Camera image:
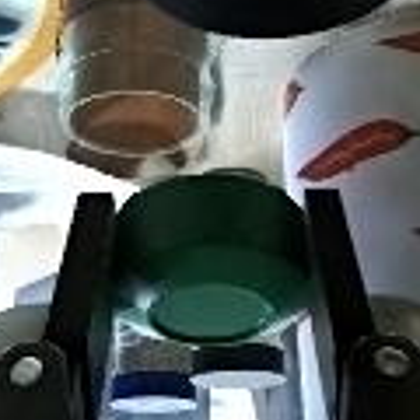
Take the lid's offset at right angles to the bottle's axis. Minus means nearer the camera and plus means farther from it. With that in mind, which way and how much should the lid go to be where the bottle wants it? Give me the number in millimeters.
+6.5 mm
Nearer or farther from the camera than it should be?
nearer
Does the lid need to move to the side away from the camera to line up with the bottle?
Yes
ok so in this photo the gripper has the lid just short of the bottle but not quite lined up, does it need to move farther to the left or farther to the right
farther to the left
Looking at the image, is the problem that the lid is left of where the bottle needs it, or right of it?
It's right of it.
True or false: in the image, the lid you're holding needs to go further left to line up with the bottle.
True
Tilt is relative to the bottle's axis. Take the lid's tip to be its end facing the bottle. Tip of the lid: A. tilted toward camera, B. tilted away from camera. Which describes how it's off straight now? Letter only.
B
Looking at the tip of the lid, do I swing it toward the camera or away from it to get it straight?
Toward
